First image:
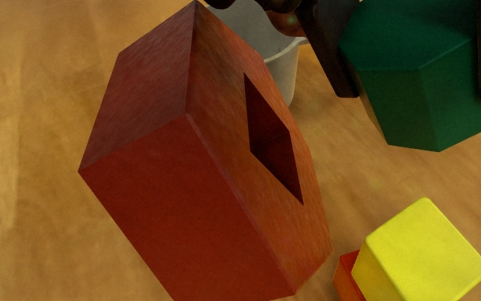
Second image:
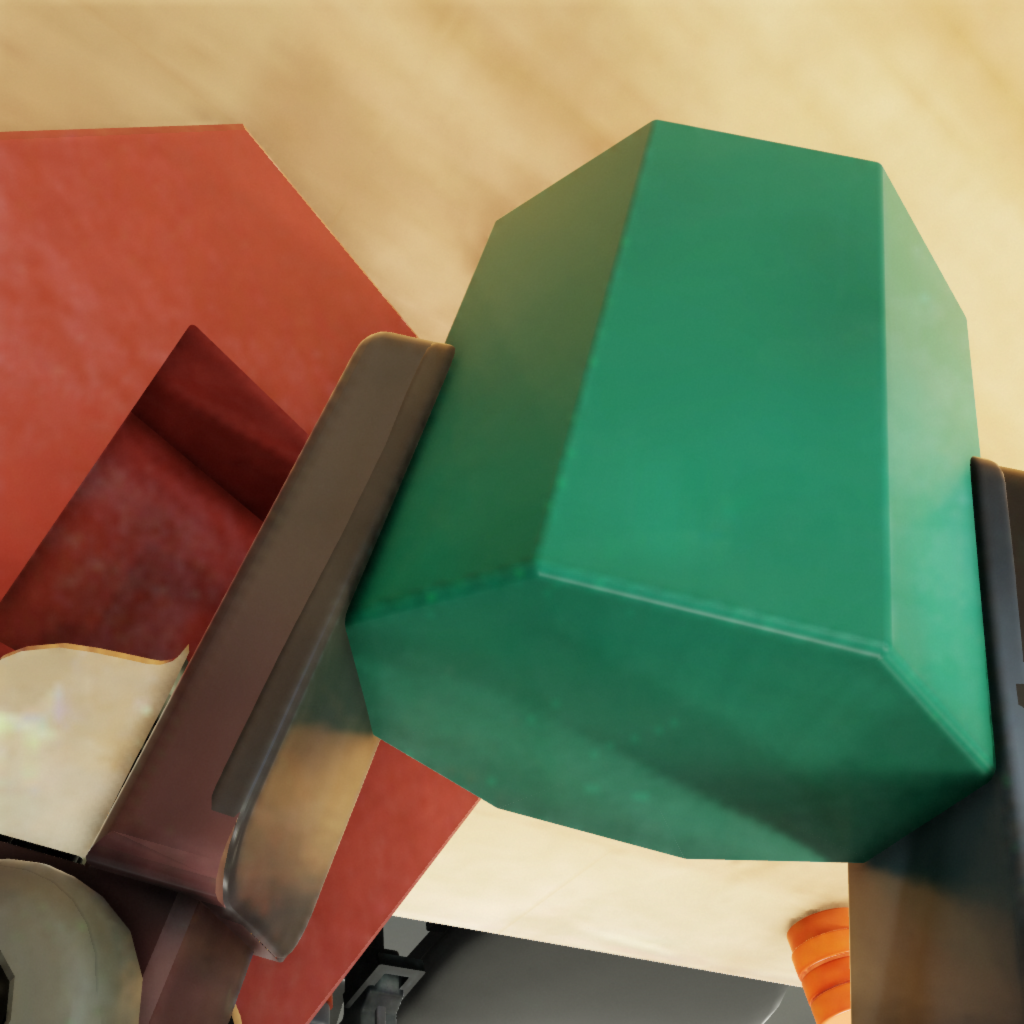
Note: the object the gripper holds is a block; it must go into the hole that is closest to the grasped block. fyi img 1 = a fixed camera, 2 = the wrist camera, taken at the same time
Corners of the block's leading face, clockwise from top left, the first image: [332, 39], [358, 72], [390, 148], [366, 114]
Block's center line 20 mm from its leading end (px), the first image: [425, 62]
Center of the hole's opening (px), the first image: [273, 139]
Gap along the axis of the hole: 33.8 mm
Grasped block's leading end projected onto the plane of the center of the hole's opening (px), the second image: [244, 598]
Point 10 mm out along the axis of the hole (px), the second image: [305, 555]
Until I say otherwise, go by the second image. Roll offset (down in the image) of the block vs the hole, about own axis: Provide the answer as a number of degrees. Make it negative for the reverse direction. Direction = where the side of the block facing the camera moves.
0
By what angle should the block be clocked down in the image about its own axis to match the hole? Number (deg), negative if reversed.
0
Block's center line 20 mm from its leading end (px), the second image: [688, 507]
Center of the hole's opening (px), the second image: [243, 566]
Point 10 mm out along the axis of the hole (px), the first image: [298, 128]
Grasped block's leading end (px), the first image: [363, 97]
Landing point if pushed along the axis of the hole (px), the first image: [270, 138]
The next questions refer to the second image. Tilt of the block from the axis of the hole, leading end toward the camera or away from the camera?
Away
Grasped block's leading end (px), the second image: [490, 562]
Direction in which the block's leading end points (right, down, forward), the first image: [-0.83, 0.48, 0.28]
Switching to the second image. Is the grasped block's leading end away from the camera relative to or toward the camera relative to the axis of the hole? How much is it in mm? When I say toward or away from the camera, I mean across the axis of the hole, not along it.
0.5 mm toward
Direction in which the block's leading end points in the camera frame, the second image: [-0.73, 0.24, 0.64]
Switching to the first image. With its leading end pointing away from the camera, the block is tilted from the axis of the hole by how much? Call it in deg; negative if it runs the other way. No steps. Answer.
-6
